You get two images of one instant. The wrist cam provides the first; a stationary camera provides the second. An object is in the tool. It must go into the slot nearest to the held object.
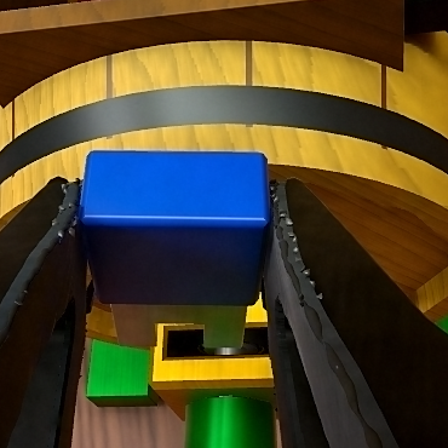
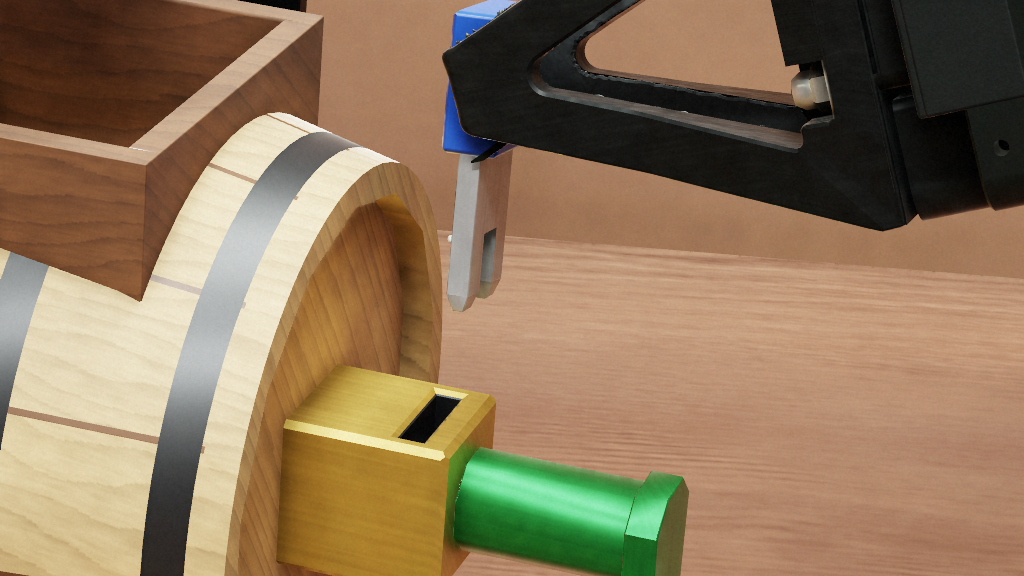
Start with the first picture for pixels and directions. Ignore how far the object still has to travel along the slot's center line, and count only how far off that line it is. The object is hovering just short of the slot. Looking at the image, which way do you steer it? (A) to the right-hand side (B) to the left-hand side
A
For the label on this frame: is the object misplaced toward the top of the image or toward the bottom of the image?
Bottom
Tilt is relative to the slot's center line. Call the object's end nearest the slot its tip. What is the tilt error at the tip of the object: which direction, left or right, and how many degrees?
Left, 12°
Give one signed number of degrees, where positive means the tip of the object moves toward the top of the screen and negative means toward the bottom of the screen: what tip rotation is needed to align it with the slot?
2
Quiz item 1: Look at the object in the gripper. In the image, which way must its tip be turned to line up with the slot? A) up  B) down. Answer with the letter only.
A
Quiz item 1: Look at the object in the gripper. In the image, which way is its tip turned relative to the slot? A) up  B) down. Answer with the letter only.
B
